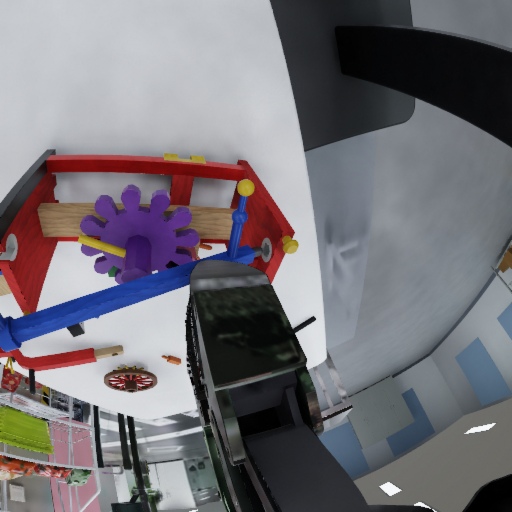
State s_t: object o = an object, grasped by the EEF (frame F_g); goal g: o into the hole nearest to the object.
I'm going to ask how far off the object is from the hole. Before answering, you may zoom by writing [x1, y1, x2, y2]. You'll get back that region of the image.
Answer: [210, 200, 310, 300]
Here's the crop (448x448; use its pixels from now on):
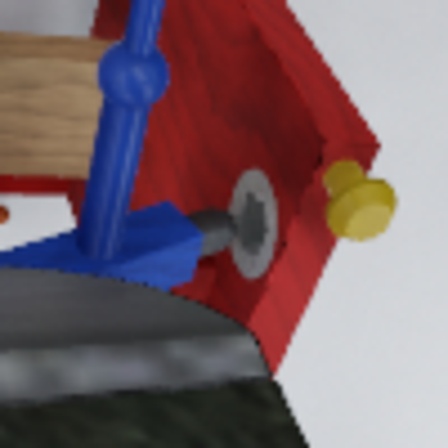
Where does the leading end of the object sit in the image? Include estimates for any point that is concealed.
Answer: (228, 224)
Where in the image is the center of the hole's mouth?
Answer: (253, 223)
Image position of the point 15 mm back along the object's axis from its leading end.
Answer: (138, 253)
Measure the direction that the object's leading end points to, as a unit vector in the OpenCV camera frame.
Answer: [0.78, -0.26, 0.57]
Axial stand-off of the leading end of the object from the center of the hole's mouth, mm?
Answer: 3.9 mm
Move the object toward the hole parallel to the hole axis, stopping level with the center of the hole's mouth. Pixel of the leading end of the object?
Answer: (254, 224)
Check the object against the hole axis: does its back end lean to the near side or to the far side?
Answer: near side
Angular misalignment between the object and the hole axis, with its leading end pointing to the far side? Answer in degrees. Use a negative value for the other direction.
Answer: +12
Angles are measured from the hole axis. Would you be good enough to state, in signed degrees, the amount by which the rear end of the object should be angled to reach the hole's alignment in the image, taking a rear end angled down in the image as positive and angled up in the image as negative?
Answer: -15°
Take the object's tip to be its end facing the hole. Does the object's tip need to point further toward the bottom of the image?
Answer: Yes
